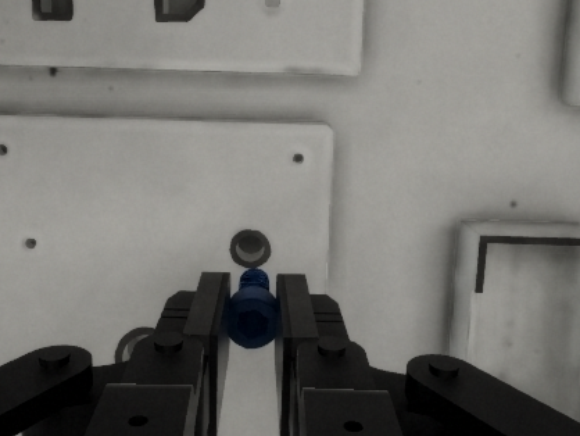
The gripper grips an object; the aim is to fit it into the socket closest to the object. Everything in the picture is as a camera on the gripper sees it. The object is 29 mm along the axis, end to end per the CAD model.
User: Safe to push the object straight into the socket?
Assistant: No. Shift the object 2 mm left and 2 mm to the near side. Then slide it straight in.
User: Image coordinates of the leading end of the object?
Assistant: x=254, y=281
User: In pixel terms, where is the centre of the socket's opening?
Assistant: x=250, y=249
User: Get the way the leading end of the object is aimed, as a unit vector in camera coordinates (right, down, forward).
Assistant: [0.00, -0.19, 0.98]
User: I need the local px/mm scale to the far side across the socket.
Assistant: 3.1
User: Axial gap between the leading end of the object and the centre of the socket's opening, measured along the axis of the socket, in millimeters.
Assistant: 25 mm
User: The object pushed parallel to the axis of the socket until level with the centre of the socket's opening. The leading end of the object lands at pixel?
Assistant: x=255, y=255
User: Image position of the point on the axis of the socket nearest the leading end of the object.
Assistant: x=248, y=274
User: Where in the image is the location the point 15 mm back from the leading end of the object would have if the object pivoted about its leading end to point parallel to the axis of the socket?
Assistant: x=253, y=300
